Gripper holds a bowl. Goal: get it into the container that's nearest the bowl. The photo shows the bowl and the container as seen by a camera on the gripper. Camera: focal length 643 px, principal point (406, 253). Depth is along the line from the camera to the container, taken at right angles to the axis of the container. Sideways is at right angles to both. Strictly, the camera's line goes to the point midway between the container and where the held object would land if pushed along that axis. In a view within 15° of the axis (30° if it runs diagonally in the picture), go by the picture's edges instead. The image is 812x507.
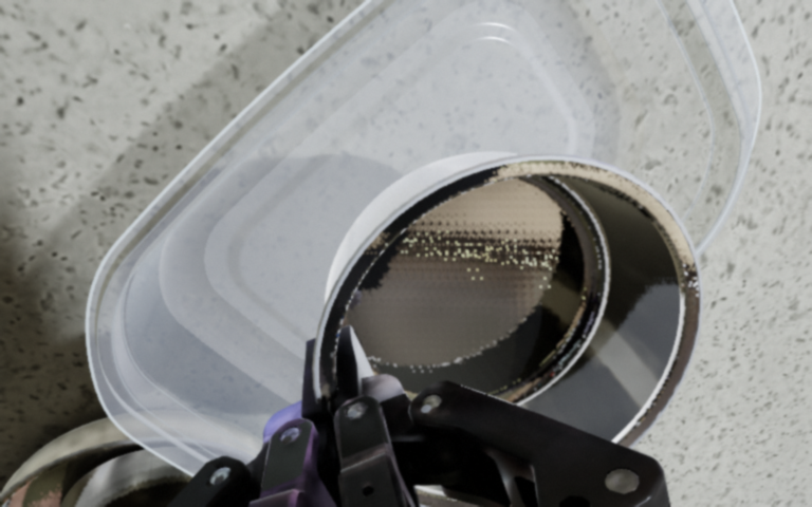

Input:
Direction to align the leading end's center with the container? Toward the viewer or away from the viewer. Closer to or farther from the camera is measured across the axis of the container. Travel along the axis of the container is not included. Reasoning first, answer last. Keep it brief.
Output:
Leading end at (469, 290), container at (449, 261)
Gap along the axis ≈ 8.2 mm
Pushed straight in, it lands at (460, 278)
Its miss has a component of 20.6 px away from the viewer
Scale that way ≈ 2.42 px/mm
Offset = 20.6 / 2.42 = 8.5 mm
Answer: Toward
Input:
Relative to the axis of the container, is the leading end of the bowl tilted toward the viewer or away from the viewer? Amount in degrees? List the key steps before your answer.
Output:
If it were straight, the bowl would be seen about 37° from end-on
It's seen about 31° from end-on
Its tail end leans 37 - 31 = 6° toward the viewer, so its leading end points away from the viewer
Answer: 6° away
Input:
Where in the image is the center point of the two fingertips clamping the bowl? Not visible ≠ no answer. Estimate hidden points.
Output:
(339, 357)
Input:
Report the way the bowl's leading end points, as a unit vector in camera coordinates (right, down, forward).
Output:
[-0.23, -0.36, 0.91]
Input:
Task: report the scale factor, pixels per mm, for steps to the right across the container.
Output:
3.0
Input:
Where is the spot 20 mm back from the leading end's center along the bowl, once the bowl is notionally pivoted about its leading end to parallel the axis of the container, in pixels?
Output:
(492, 323)
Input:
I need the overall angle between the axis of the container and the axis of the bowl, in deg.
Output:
7
